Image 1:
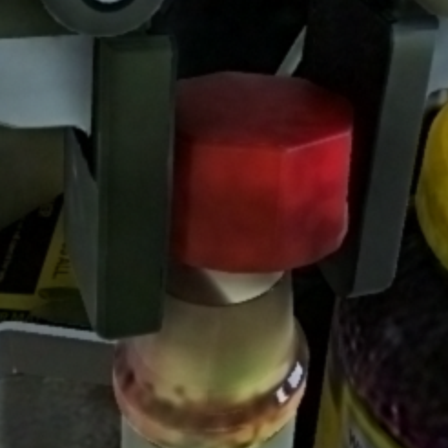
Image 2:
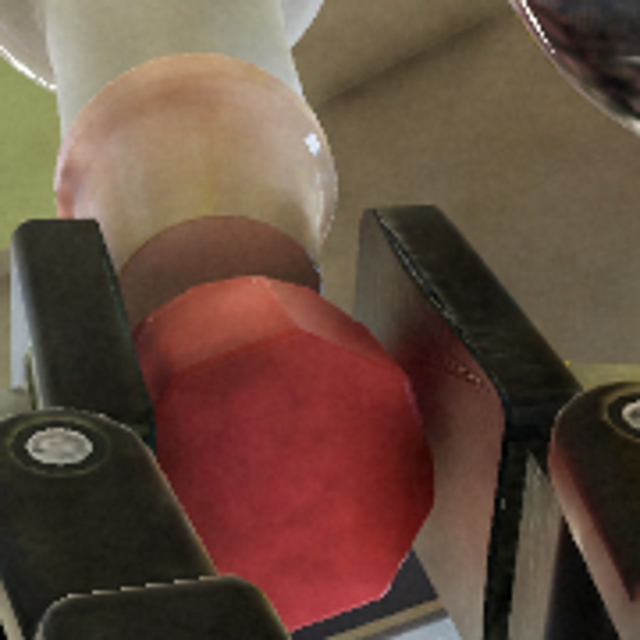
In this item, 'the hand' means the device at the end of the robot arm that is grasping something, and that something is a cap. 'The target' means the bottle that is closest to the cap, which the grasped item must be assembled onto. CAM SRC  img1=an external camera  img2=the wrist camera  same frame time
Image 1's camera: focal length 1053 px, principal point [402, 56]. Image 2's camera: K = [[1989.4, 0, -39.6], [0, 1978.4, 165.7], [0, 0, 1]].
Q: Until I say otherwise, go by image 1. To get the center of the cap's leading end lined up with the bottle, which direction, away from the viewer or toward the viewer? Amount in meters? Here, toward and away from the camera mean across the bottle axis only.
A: away, 0.0043 m
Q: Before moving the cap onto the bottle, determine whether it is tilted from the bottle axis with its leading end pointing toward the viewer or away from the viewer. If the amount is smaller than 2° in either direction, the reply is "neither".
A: toward
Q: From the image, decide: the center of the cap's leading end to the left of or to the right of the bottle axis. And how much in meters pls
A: right, 0.0030 m
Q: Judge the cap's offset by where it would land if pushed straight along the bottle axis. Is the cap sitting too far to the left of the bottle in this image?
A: No
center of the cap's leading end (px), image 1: [245, 221]
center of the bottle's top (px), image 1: [218, 253]
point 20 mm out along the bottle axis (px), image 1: [225, 124]
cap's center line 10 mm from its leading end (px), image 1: [249, 142]
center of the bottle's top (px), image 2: [217, 306]
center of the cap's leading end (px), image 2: [241, 418]
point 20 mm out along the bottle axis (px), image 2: [243, 448]
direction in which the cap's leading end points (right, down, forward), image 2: [-0.07, -0.24, 0.97]
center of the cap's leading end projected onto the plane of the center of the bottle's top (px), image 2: [229, 355]
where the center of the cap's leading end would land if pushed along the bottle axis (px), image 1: [241, 278]
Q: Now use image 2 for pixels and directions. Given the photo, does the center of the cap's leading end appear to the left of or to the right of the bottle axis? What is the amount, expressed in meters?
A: right, 0.0003 m
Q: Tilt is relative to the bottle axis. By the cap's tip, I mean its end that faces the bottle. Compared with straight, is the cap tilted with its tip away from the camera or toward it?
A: It's tilted with its tip away from the camera.
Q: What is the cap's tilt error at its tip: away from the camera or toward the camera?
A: The tip is off by 13° away from the camera.
